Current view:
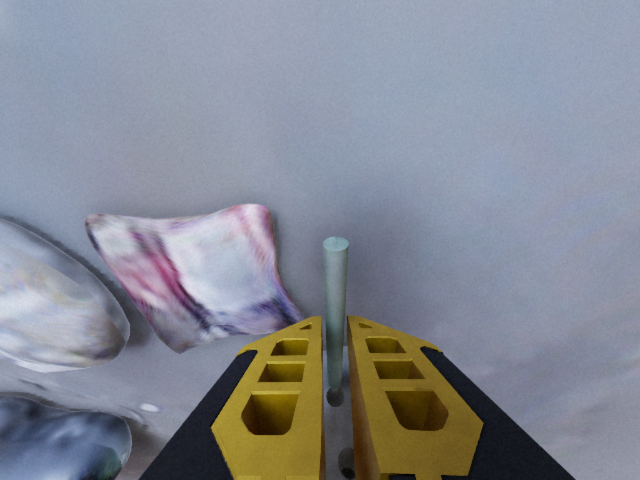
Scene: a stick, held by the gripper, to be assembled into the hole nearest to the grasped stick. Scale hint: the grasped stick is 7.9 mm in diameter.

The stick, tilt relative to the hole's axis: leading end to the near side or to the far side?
far side
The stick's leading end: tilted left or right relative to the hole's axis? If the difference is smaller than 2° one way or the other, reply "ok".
ok
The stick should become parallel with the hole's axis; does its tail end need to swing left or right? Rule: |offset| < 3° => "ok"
ok
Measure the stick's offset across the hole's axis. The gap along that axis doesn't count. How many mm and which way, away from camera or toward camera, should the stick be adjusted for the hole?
7.4 mm toward the camera.
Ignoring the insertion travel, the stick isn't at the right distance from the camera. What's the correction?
Bring it closer to the camera.
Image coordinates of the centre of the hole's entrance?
[335, 396]
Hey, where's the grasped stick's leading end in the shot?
[334, 380]
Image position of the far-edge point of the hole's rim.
[334, 386]
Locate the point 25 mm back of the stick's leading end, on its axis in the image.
[334, 358]
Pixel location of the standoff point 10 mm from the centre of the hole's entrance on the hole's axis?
[334, 387]
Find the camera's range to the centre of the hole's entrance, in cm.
14.0 cm
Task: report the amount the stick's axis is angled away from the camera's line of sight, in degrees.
21.3
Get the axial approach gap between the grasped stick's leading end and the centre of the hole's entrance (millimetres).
0.8
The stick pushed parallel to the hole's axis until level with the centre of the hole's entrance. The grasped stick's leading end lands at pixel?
[334, 381]
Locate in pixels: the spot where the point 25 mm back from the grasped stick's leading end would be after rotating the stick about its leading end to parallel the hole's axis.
[333, 355]
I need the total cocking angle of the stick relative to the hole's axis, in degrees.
4.2
